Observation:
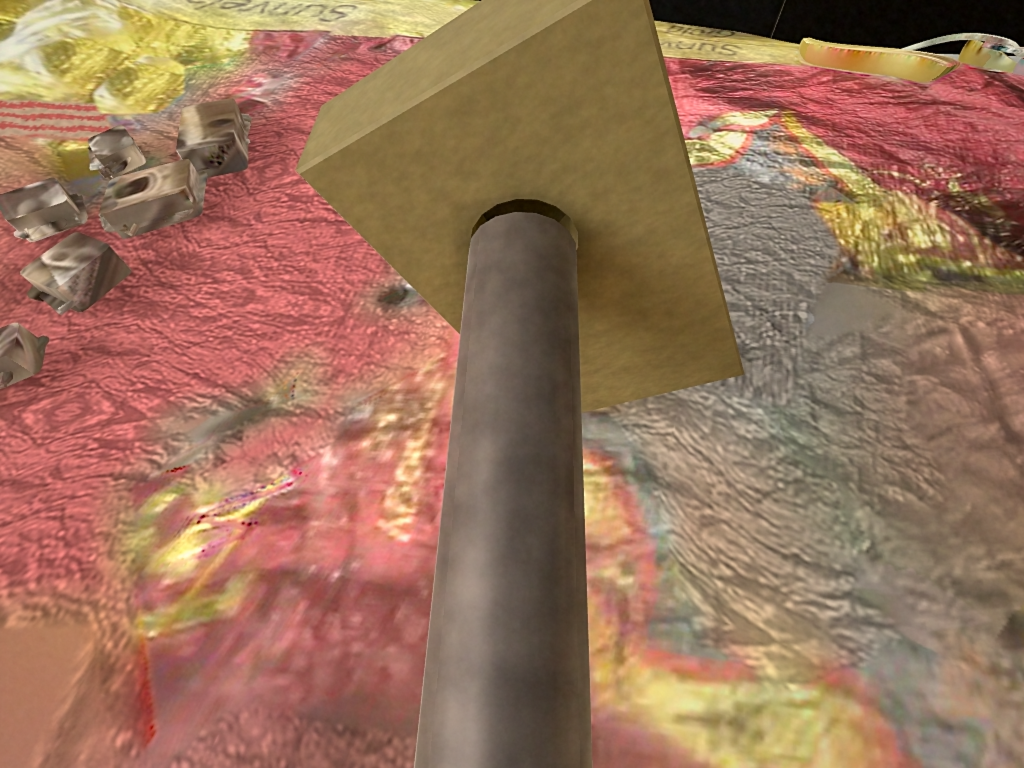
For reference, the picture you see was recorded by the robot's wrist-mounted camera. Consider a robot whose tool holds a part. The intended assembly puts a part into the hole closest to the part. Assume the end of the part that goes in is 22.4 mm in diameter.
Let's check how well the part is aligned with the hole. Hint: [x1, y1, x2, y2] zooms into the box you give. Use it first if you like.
[300, 70, 890, 660]
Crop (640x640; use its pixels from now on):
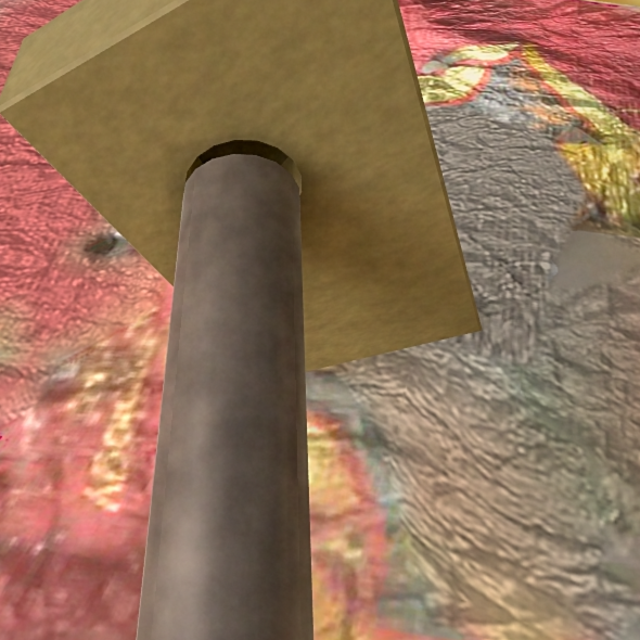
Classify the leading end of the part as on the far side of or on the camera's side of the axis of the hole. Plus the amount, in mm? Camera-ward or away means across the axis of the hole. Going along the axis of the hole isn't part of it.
2.8 mm to the camera's side
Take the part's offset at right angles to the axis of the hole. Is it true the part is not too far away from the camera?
Yes
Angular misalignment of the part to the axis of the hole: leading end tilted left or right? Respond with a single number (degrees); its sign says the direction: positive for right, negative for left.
+1
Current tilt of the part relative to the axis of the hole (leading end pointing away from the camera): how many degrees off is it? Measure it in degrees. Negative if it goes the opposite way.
-4
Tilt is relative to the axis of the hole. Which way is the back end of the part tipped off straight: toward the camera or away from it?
The back end is tipped away from the camera.
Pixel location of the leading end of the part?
[241, 199]
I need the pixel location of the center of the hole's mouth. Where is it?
[243, 189]
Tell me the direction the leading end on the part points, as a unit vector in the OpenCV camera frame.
[0.04, -0.88, 0.48]
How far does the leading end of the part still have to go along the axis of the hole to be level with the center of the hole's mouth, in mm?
5.9 mm
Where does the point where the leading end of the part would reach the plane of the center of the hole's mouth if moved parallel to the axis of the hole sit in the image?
[241, 178]
